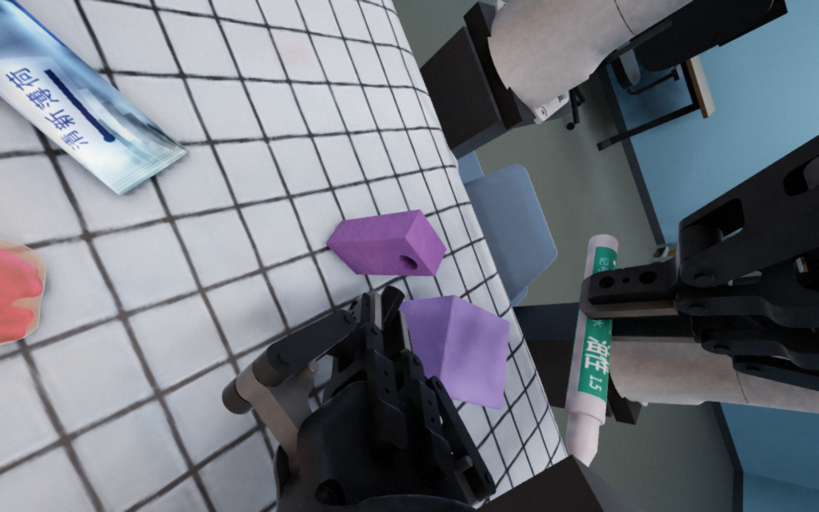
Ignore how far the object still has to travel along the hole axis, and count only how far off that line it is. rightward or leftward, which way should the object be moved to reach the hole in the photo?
leftward

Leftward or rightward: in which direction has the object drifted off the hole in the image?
Rightward

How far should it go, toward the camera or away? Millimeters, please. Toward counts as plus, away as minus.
+4.4 mm

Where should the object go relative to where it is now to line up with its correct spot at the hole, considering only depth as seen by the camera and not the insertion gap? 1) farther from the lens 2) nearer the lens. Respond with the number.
2

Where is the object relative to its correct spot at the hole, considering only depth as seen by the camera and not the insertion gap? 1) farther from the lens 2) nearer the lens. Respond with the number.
1
